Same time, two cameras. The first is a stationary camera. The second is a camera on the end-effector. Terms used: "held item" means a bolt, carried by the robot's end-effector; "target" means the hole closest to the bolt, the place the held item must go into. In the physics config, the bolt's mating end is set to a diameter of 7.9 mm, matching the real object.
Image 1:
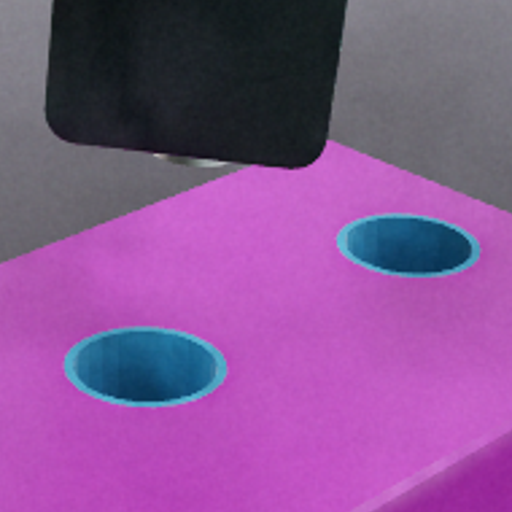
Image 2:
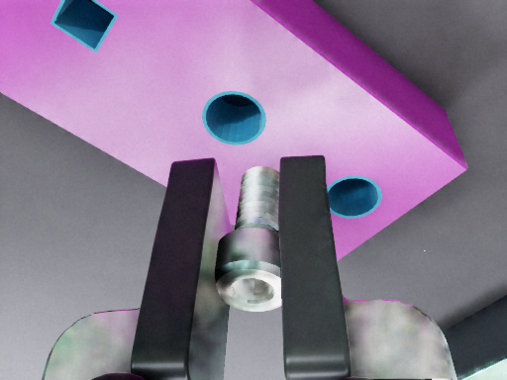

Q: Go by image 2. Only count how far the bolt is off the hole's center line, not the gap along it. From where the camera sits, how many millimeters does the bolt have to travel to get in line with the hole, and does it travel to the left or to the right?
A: 7.0 mm, to the left
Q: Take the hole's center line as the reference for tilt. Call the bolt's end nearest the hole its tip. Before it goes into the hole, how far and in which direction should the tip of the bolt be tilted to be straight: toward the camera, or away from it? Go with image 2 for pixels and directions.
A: 4° away from the camera
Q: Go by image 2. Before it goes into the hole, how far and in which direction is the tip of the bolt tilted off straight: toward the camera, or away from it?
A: 4° toward the camera
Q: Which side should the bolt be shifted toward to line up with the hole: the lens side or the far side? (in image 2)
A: the lens side
